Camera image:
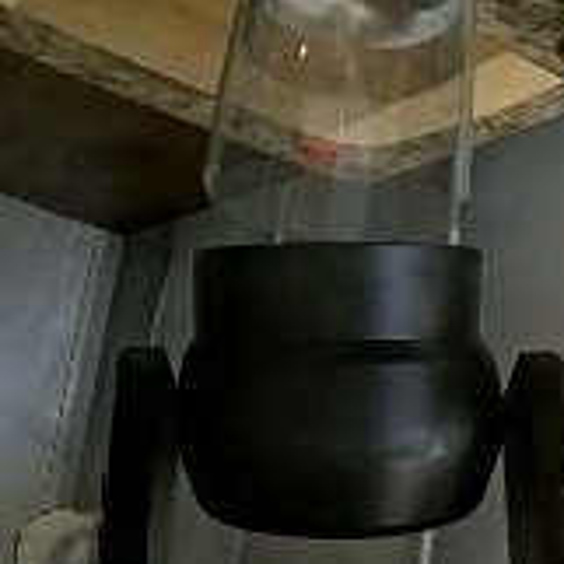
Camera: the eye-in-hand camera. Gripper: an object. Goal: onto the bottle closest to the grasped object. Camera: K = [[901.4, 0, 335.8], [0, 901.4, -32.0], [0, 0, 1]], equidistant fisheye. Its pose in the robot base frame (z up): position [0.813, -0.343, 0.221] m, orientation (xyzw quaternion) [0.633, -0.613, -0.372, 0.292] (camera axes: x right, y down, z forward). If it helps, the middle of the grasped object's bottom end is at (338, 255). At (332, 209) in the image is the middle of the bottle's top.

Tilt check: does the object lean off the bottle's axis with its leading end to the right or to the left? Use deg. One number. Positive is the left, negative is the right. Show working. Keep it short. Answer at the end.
Leading end at (338, 255)
30 mm back along its center line: (339, 438)
If it were straight, that would be at (316, 438)
The difference has a component of 23.6 px to the right
At about 6.47 px/mm, that's 23.6 / 6.47 = 3.6 mm
Its rear end leans asin(3.6 / 30) = 7° that way, so its leading end points to the left
Answer: +7

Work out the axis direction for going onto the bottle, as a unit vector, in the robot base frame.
[0.00, 0.00, -1.00]

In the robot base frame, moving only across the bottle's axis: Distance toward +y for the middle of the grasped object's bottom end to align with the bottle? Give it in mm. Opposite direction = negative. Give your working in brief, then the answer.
Move to the right ≈ -1.8 mm, along [-0.06, -1.00, 0.00]
Move away from the viewer ≈ -0.7 mm, along [-1.00, 0.06, 0.00]
y: -1.8 × -1.0 + -0.7 × 0.06 = 1.8 mm
Answer: +1.8

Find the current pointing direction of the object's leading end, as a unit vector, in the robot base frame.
[0.19, 0.11, -0.97]

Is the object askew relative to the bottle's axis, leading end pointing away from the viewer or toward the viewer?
toward

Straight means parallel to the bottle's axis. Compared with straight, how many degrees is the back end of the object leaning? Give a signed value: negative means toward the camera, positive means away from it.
+11°

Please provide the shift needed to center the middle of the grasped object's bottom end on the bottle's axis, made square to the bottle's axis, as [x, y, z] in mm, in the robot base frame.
[0.8, 1.8, 0.0]

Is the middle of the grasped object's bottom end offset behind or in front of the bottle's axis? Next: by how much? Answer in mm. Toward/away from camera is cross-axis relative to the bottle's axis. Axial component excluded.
behind, 0.7 mm

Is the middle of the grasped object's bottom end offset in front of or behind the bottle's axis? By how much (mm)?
behind, 0.7 mm
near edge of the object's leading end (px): (345, 242)
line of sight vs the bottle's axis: 72 deg
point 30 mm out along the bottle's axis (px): (310, 388)
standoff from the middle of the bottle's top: 7.7 mm
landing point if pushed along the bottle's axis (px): (343, 211)
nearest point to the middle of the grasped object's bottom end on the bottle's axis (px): (327, 253)
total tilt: 13 deg
